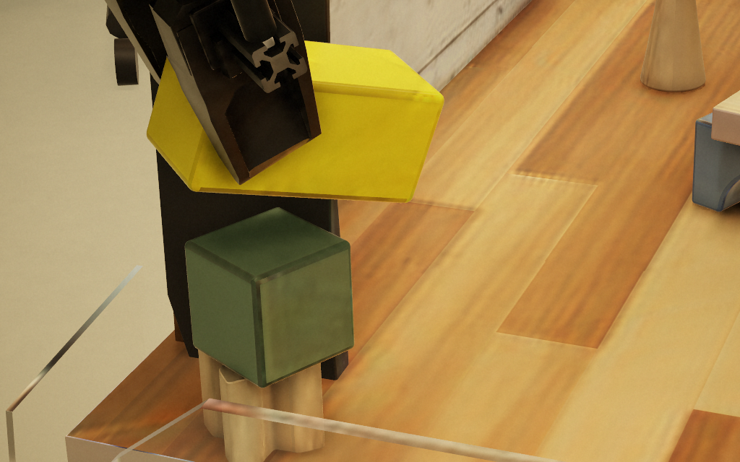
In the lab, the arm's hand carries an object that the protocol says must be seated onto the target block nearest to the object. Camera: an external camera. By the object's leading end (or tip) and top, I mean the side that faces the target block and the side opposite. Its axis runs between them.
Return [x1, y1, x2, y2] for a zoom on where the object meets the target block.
[70, 20, 500, 450]
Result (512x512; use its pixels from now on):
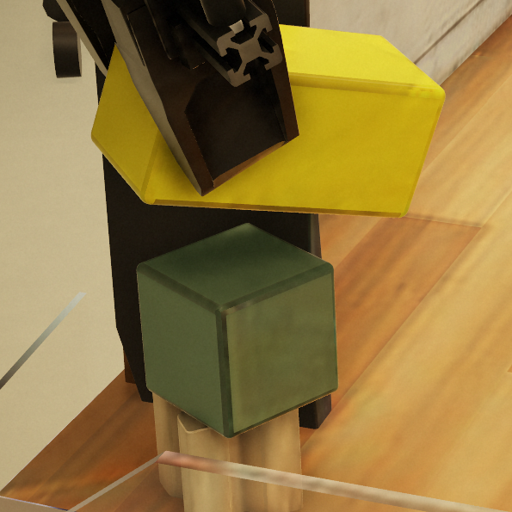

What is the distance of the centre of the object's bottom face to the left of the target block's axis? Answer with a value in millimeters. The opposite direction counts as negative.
-4.0

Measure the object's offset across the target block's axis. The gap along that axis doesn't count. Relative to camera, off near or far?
Far

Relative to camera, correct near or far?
Near

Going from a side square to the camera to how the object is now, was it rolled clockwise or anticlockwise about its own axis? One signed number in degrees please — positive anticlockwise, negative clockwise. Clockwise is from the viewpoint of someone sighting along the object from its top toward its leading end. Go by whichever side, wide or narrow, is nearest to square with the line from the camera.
32

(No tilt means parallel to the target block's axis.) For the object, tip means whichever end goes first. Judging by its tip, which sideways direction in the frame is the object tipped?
Left

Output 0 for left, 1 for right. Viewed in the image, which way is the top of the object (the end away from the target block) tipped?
1

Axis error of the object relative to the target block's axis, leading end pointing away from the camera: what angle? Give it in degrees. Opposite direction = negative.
-1

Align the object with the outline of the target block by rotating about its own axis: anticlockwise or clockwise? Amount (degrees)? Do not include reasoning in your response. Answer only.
12° anticlockwise

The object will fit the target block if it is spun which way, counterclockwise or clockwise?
counterclockwise
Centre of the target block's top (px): (234, 262)
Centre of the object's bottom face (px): (249, 181)
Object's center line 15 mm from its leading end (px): (269, 113)
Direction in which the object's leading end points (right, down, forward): [-0.29, 0.88, 0.38]
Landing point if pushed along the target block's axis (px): (254, 259)
